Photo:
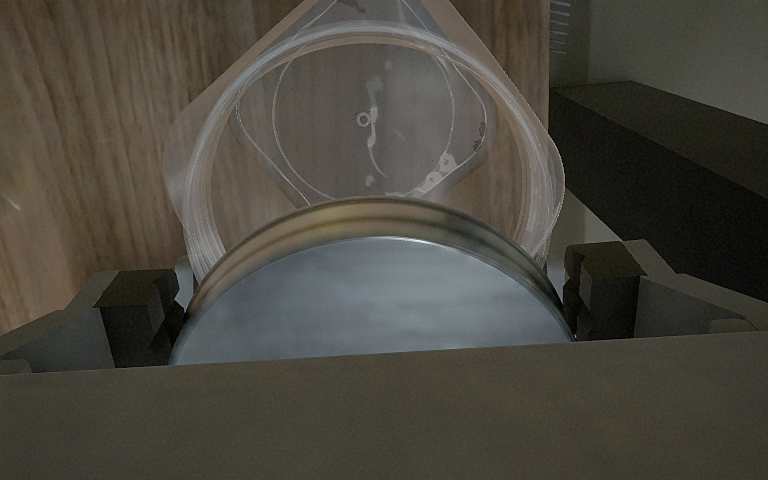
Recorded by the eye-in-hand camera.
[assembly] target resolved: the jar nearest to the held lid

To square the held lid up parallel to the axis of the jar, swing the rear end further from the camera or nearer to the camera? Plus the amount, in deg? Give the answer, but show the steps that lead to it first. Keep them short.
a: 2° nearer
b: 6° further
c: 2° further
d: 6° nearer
If it were straight, the held lid would be seen about 31° from end-on
It's seen about 37° from end-on
Its rear end leans 37 - 31 = 6° further from the camera, so its leading end points nearer to the camera
=> d

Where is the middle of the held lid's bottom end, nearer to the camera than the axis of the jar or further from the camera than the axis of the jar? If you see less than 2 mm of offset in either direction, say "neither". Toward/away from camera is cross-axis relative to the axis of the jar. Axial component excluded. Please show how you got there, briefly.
Leading end at (376, 376), jar at (369, 228)
Gap along the axis ≈ 5.3 mm
Pushed straight on, it lands at (375, 363)
Its miss has a component of 135.8 px further from the camera
Scale that way ≈ 4.27 px/mm
Offset = 135.8 / 4.27 = 31.8 mm
=> Further

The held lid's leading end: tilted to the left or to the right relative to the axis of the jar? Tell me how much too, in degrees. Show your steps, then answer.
Leading end at (376, 376)
10 mm back along its center line: (376, 407)
If it were straight, that would be at (377, 403)
The difference has a component of 0.8 px to the left
At about 4.99 px/mm, that's 0.8 / 4.99 = 0.2 mm
Its rear end leans asin(0.2 / 10) = 1° that way, so its leading end points to the right
=> Right, 1°

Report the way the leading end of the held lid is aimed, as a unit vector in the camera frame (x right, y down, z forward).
[-0.02, -0.43, 0.90]

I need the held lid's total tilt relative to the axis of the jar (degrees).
5°

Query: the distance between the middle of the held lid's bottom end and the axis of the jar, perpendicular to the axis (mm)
31.8 mm
